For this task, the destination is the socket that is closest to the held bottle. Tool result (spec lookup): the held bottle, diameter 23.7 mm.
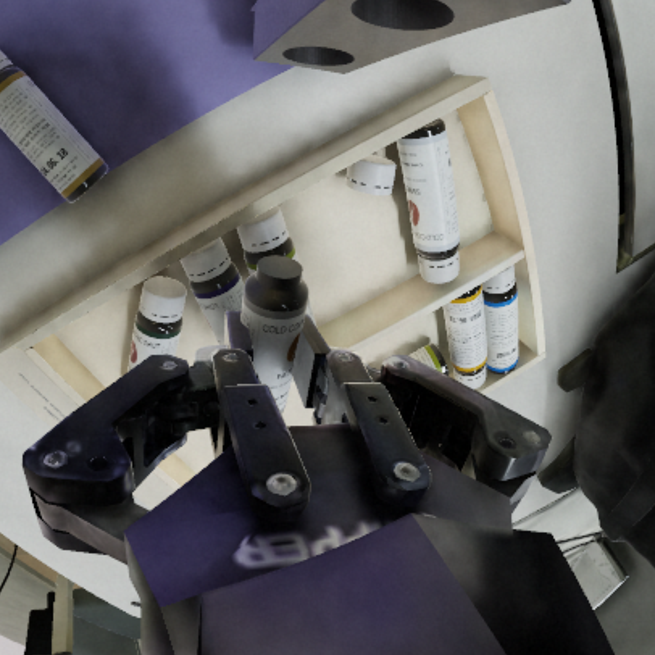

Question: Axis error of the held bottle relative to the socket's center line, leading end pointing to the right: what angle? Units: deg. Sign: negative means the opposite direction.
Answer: +2.7
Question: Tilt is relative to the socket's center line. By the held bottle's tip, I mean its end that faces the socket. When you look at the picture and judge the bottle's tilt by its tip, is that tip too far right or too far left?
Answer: The tip is too far right.
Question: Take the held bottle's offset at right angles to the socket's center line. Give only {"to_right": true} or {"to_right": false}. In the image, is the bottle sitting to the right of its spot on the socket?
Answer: {"to_right": false}
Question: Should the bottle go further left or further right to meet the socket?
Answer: right
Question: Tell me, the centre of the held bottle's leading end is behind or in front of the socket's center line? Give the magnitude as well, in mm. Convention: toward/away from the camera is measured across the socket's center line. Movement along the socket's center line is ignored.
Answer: In front, 2.0 mm
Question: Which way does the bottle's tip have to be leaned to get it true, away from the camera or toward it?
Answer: Away
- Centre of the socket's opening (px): [318, 56]
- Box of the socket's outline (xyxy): [282, 46, 354, 65]
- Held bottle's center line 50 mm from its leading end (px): [264, 372]
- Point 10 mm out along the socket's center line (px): [317, 84]
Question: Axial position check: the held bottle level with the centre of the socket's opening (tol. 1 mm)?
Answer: No
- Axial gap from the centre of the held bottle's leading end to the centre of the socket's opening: 73.4 mm
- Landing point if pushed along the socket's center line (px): [293, 53]
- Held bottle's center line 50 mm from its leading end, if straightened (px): [266, 393]
